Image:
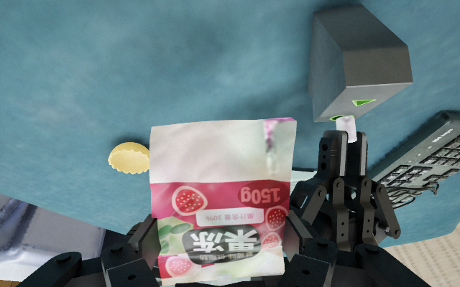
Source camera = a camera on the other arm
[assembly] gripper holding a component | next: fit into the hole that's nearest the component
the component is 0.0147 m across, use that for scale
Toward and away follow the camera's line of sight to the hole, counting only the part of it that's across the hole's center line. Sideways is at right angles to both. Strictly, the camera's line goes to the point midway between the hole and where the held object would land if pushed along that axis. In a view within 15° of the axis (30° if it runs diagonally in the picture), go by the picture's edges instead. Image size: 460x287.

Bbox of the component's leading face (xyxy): [335, 115, 354, 120]
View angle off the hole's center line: 77°
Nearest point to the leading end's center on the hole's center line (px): (341, 119)
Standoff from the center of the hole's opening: 1.3 mm
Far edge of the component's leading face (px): (345, 120)
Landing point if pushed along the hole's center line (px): (344, 116)
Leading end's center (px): (344, 118)
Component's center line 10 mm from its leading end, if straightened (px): (345, 129)
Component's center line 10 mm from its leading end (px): (346, 129)
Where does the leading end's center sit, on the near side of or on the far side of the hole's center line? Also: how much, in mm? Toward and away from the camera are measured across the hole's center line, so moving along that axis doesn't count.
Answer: Can't tell exactly from this view: probably between 16.0 mm to the near side and 1.0 mm to the far side. A closer look or another angle would help.
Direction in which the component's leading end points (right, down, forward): [-0.02, -0.98, 0.18]
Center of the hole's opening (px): (341, 117)
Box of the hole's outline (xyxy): [331, 115, 351, 120]
